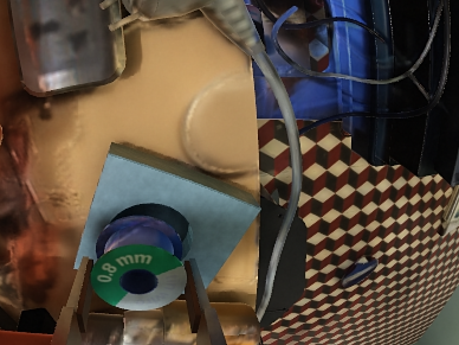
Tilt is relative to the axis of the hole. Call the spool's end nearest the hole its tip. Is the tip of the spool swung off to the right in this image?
Yes.

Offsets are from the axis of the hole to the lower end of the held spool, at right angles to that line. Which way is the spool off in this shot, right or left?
It's off to the left.

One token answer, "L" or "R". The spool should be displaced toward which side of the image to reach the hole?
R

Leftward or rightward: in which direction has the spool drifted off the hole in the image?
Leftward

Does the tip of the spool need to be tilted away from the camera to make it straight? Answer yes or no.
yes

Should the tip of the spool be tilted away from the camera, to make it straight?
Yes

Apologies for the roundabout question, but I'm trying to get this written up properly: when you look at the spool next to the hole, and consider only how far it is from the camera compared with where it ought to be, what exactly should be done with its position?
Move it closer to the camera

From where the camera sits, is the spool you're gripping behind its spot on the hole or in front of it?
Behind
